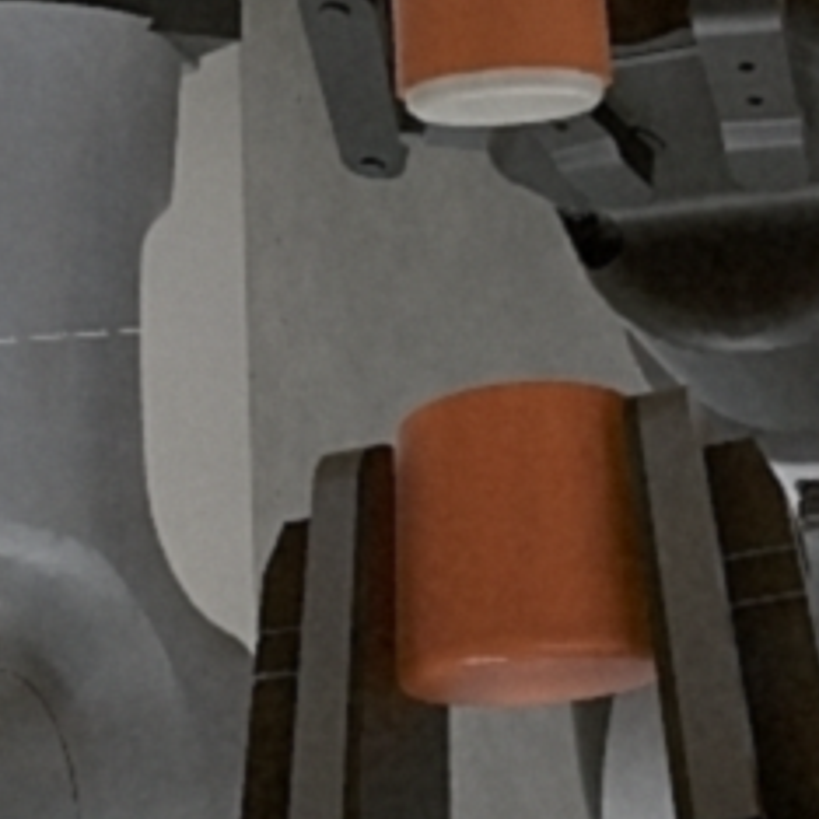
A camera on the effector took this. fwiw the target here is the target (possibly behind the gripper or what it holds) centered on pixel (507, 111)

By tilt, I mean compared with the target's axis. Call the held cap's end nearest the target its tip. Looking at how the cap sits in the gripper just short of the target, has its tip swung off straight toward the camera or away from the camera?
Its tip has swung 25° away from the camera.

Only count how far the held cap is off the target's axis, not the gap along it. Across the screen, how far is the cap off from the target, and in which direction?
1 mm to the left

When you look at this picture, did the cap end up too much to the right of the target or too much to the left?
left

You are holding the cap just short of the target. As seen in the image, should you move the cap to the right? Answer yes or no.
Yes
